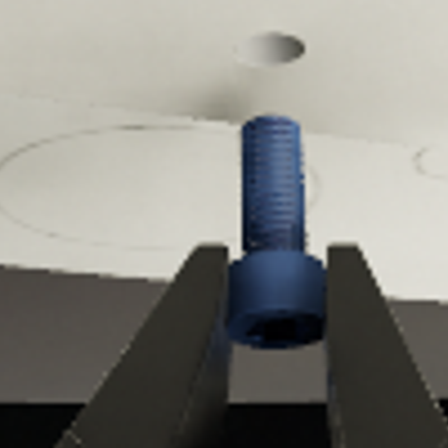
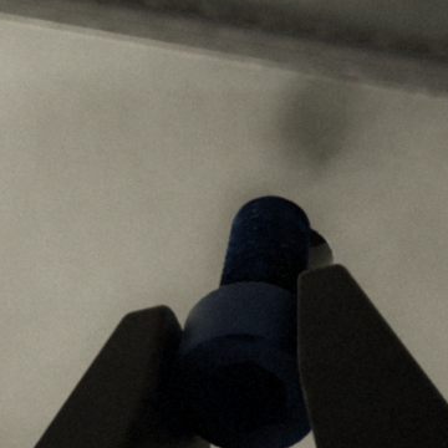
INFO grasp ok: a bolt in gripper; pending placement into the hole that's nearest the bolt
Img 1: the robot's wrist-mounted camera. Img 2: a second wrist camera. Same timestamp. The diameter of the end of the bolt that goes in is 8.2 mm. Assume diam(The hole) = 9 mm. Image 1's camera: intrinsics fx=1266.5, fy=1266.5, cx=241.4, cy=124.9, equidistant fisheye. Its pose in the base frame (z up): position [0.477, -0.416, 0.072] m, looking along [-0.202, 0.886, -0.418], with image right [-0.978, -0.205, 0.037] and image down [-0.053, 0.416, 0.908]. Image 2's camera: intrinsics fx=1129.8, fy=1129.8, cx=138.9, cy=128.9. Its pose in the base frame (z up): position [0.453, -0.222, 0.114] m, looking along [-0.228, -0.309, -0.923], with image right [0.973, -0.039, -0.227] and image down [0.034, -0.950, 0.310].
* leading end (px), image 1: (270, 131)
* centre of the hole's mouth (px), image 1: (269, 50)
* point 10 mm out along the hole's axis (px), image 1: (273, 121)
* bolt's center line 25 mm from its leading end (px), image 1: (277, 306)
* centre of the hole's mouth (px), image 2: (293, 261)
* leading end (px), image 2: (271, 227)
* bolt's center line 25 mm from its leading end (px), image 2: (249, 372)
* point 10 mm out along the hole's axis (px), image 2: (283, 300)
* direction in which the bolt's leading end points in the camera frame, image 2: [0.18, -0.42, 0.89]
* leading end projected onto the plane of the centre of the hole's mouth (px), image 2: (280, 199)
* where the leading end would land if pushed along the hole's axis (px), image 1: (267, 77)

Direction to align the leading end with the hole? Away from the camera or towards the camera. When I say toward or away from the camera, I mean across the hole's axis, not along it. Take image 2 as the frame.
away

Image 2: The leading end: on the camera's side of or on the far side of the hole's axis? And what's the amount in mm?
camera's side, 7 mm

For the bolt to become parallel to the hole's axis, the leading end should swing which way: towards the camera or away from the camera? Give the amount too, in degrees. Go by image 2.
away, 6°

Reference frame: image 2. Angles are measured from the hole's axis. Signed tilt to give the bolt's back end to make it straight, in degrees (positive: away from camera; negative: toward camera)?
-6°

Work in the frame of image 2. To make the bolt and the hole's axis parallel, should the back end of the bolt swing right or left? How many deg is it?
left, 4°

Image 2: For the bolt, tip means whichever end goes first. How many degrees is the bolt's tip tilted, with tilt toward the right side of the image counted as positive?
-4°

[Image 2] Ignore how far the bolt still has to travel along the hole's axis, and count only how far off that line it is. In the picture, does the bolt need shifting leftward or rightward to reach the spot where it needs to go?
It needs shifting rightward.

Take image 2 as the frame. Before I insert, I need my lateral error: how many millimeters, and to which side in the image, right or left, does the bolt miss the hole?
3 mm, left

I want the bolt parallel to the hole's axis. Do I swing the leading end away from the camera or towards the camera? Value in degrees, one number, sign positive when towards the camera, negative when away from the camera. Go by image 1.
+7

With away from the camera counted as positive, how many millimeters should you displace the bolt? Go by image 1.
-8 mm

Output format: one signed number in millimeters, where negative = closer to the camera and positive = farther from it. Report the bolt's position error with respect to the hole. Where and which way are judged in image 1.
8
